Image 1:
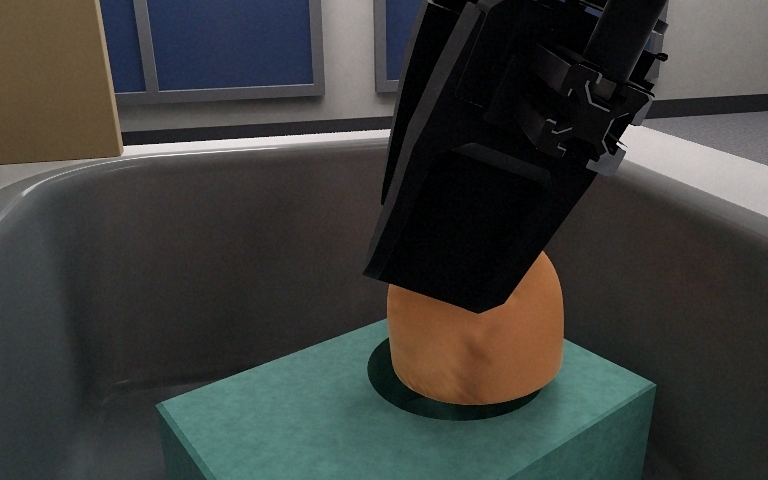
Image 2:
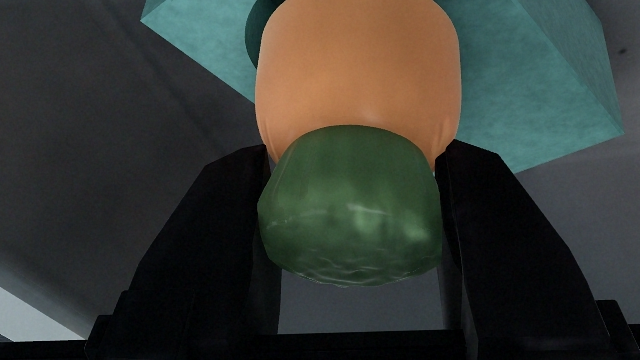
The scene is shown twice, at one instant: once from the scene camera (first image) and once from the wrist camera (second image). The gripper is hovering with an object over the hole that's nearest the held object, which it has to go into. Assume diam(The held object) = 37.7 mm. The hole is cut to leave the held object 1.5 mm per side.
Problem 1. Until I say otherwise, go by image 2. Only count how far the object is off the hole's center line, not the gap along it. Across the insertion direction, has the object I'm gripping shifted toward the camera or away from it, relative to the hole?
It has shifted toward the camera.

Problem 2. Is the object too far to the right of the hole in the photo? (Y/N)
Y

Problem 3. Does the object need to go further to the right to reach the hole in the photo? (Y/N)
N

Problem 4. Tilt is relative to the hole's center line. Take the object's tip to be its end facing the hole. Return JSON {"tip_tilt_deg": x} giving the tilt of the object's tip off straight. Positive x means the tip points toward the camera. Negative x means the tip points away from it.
{"tip_tilt_deg": 4}

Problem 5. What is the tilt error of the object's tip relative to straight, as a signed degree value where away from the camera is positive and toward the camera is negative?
-4°
